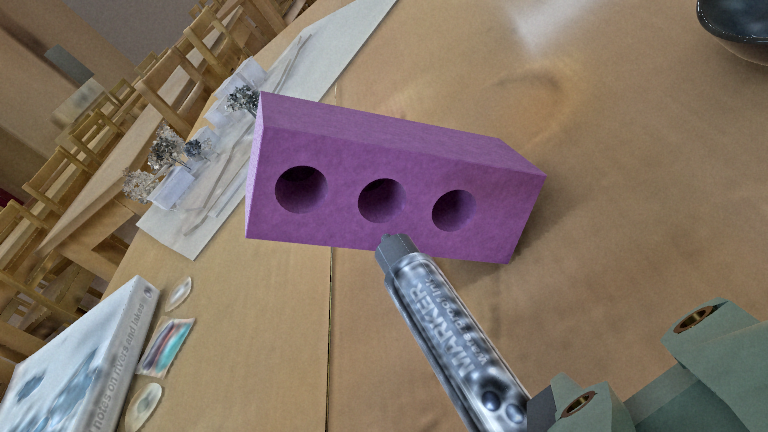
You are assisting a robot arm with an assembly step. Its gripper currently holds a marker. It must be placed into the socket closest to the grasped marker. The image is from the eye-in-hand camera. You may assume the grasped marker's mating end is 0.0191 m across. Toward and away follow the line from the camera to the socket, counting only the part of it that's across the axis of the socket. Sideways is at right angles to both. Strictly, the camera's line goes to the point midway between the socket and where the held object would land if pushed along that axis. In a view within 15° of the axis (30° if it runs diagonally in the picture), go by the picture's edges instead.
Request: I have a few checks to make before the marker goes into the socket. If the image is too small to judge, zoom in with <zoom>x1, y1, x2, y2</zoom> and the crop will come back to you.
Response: <zoom>260, 130, 560, 430</zoom>
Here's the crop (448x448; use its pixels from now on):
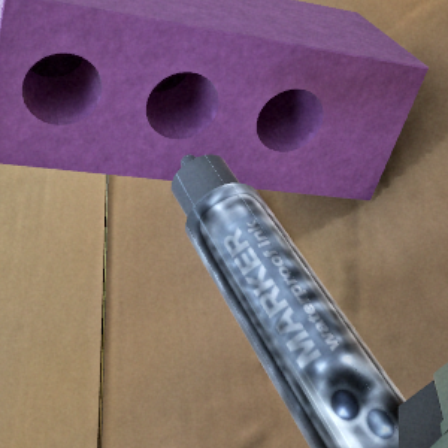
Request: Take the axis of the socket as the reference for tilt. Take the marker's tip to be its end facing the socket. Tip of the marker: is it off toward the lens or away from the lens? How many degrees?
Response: Toward the lens, 17.5°
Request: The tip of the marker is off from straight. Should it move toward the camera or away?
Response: away
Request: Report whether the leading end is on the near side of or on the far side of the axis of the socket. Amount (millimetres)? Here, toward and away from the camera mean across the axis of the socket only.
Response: 3.1 mm to the near side
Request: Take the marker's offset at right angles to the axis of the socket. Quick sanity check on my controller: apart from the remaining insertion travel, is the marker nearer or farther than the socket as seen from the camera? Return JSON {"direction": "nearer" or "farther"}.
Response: {"direction": "nearer"}
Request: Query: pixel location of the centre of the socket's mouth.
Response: (182, 106)
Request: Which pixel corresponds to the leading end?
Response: (185, 157)
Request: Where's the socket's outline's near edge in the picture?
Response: (168, 76)
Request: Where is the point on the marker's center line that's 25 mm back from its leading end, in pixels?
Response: (233, 230)
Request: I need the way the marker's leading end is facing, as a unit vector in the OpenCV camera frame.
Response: [-0.43, -0.64, 0.64]
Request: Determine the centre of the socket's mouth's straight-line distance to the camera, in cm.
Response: 20.3 cm
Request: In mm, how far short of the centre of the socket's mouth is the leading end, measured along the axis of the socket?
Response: 28.0 mm
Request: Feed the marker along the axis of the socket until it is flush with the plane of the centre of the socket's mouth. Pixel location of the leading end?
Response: (161, 106)
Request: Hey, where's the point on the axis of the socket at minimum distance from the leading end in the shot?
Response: (209, 157)
